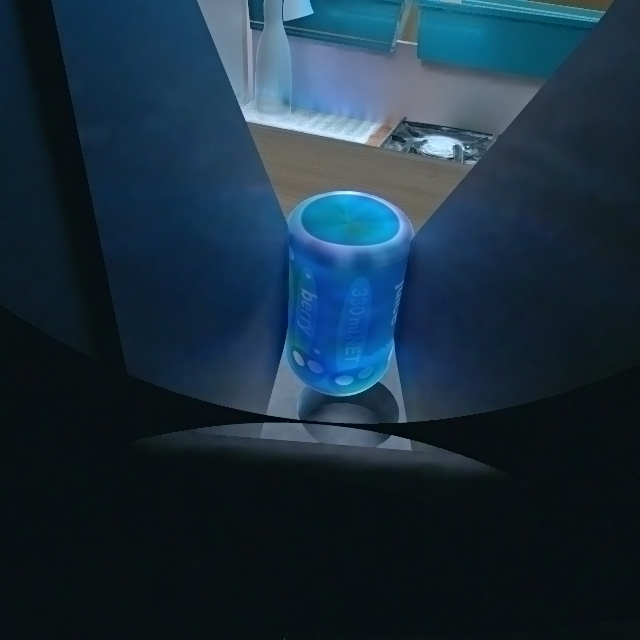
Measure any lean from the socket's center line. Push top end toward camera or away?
away
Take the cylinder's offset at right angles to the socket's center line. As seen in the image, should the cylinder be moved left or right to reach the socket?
Right
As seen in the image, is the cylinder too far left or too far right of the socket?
Too far left
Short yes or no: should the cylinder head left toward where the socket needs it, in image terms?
No
